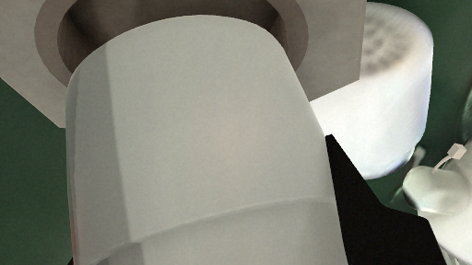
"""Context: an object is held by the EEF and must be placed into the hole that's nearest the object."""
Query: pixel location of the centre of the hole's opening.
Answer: (176, 55)
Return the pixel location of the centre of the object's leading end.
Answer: (177, 76)
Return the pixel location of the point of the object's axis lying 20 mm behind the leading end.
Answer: (195, 148)
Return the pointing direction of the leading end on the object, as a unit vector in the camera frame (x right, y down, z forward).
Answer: [-0.26, -0.89, 0.37]
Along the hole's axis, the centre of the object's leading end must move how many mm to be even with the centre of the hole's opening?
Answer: 6 mm
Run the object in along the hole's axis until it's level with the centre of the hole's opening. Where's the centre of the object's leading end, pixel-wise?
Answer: (176, 55)
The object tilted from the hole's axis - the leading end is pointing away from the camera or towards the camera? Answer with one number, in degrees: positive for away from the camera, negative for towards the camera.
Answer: -3.1
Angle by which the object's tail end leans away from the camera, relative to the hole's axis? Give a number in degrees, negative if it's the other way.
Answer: 3.1
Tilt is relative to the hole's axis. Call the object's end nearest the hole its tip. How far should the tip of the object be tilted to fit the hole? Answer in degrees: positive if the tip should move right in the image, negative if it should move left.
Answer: +10.9°
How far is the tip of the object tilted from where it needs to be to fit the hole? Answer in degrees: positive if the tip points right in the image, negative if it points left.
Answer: -10.9°
